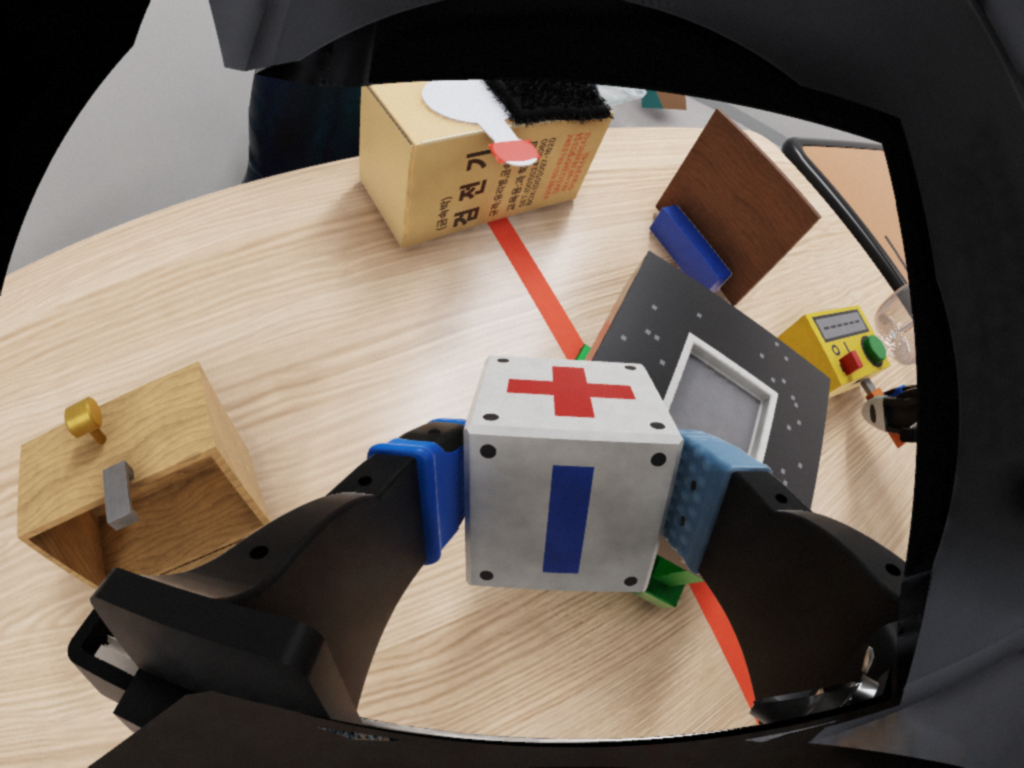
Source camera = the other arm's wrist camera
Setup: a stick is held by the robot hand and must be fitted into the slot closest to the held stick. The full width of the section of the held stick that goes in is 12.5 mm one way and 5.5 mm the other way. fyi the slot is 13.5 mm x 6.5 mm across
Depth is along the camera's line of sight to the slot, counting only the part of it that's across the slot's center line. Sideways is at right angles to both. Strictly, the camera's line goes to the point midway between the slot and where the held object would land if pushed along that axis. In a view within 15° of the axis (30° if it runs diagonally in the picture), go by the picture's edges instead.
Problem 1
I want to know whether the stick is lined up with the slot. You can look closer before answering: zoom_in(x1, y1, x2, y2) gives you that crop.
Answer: zoom_in(830, 320, 930, 420)
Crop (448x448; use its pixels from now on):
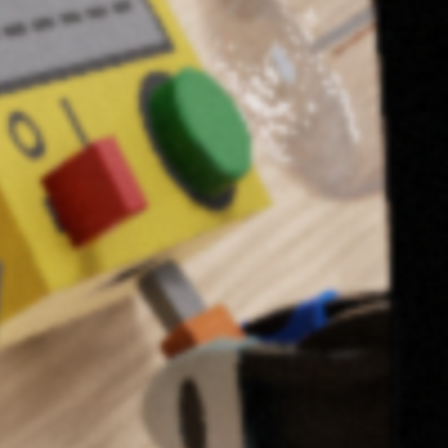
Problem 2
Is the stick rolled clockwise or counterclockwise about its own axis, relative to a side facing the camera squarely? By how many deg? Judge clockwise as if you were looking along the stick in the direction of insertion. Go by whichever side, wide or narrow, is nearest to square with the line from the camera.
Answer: Hard to tell from this view: somewhere between 1 degree counterclockwise and 38 degrees counterclockwise. I'd look again from closer, or from another side.
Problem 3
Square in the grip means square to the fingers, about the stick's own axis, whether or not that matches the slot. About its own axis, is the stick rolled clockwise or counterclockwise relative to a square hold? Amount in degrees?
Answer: Hard to tell from this view: probably between 12 degrees clockwise and 25 degrees counterclockwise. A closer look or another angle would help.
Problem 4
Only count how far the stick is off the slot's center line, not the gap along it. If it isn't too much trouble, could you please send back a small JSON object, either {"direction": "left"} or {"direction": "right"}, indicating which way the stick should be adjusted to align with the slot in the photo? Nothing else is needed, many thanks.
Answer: {"direction": "left"}
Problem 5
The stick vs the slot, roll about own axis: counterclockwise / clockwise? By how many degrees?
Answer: Can't tell exactly from this view: somewhere between 9 degrees clockwise and 28 degrees counterclockwise. A closer look or another angle would help.
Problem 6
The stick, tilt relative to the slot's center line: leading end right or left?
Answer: Left
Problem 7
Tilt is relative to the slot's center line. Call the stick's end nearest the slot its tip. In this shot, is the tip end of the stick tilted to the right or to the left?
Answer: It's tilted to the left.
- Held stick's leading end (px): [152, 269]
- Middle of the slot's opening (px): [126, 275]
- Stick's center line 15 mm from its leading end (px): [191, 327]
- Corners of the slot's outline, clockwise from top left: [97, 289], [123, 273], [154, 260], [129, 276]
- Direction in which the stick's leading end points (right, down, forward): [-0.36, -0.79, 0.49]
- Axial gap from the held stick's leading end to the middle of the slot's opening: 1 mm
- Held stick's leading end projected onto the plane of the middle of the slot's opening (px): [149, 263]
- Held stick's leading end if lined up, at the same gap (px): [129, 281]
